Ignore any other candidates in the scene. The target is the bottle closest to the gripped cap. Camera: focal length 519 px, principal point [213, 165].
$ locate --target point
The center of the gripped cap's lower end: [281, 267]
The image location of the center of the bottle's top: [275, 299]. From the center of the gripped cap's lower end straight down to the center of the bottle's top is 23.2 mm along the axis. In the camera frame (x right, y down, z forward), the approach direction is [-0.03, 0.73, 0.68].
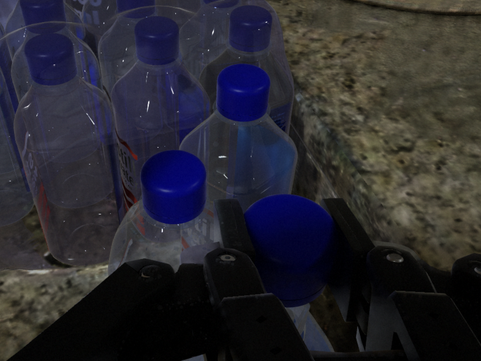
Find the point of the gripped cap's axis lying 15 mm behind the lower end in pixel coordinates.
[287, 237]
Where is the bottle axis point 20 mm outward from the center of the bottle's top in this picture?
[282, 265]
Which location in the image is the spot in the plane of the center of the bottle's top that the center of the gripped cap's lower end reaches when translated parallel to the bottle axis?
[274, 307]
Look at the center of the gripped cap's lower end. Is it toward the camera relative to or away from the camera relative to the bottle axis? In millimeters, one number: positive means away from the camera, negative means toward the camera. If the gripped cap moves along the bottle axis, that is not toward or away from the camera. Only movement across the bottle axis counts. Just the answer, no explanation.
-3.3
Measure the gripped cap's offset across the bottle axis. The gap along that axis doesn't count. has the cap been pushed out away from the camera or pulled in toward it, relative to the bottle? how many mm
pulled in toward the camera, 3.3 mm
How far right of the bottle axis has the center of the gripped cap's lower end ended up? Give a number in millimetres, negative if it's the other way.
-0.1
